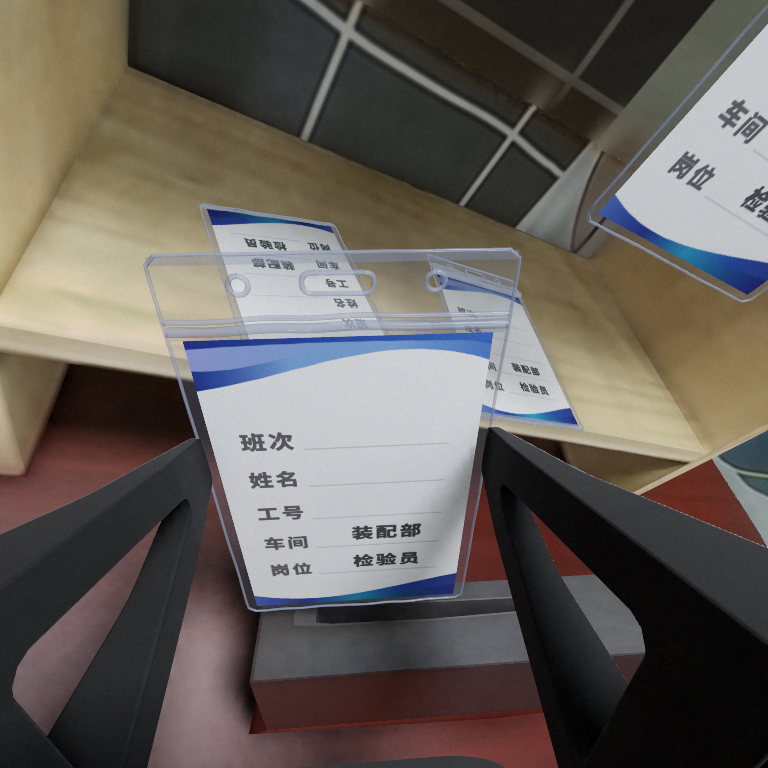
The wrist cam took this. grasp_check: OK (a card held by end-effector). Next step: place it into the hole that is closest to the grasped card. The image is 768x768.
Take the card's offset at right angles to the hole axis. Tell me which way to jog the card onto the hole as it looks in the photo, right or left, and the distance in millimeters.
Right, 23 millimeters
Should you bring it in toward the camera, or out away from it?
Out away from it
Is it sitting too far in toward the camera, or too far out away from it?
Too far in toward the camera
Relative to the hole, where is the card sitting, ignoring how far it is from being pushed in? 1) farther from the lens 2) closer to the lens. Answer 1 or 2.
2
